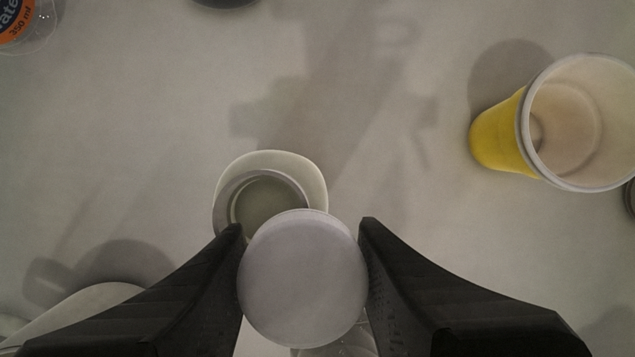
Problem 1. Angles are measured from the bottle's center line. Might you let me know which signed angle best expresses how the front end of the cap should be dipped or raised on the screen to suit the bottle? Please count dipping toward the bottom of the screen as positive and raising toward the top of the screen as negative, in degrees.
+4°
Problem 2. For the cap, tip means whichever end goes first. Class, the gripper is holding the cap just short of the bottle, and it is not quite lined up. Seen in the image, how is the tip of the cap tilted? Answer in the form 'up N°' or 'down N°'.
up 4°
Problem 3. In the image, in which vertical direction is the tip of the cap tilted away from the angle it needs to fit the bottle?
Up
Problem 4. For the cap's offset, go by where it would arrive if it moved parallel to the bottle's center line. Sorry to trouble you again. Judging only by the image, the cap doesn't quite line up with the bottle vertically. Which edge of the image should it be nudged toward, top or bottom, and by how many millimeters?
Top, 15.6 mm
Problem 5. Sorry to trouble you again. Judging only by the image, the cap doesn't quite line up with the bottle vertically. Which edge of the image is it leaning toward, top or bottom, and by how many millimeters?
Bottom, 15.6 mm
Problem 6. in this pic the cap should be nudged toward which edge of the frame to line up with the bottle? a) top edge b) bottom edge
a
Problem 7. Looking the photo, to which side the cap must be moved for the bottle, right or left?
Left
